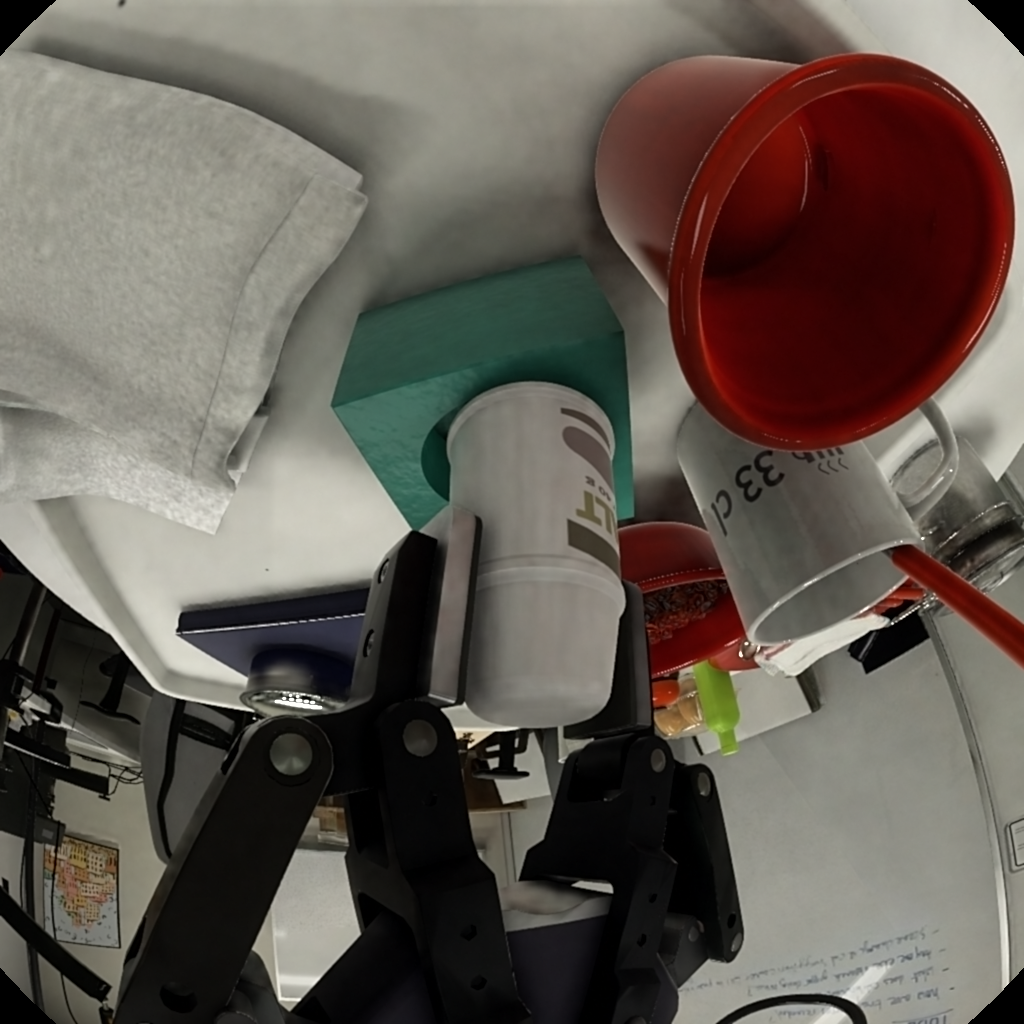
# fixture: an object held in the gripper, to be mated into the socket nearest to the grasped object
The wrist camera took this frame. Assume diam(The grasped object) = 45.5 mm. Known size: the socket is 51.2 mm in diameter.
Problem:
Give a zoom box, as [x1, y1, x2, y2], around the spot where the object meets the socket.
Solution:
[320, 260, 870, 810]
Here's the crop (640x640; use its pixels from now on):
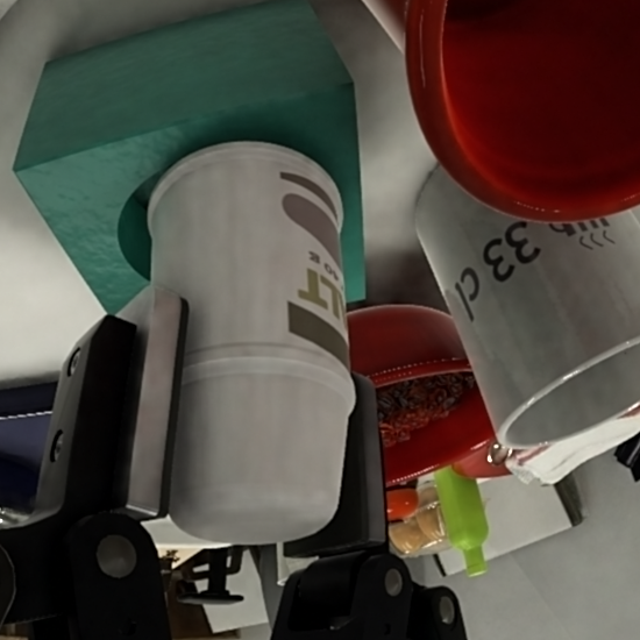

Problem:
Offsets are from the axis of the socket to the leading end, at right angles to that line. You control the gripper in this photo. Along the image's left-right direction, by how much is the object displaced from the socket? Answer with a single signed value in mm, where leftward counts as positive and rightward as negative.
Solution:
-7 mm

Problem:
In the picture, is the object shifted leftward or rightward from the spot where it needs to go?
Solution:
It's shifted rightward.

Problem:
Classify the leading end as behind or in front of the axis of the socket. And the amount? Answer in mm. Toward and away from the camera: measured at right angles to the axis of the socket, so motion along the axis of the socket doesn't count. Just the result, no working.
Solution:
In front, 9 mm

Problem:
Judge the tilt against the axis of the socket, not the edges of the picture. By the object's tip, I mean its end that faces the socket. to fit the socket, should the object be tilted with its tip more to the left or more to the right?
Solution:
left

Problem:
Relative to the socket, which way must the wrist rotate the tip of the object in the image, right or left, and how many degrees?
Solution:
Left, 6 degrees

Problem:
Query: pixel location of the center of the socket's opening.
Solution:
(219, 234)

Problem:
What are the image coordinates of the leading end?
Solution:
(245, 217)

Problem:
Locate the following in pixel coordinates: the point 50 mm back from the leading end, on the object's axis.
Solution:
(250, 414)

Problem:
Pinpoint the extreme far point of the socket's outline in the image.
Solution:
(229, 294)

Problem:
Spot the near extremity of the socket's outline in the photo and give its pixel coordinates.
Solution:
(205, 155)

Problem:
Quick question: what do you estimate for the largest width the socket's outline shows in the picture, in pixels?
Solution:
202 px

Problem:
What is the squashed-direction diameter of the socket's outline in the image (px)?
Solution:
140 px

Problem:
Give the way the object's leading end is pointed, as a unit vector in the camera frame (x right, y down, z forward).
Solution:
[0.00, -0.80, 0.60]

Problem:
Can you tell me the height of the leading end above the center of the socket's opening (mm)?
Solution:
4 mm

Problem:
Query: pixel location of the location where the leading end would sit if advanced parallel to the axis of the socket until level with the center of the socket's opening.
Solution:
(242, 205)
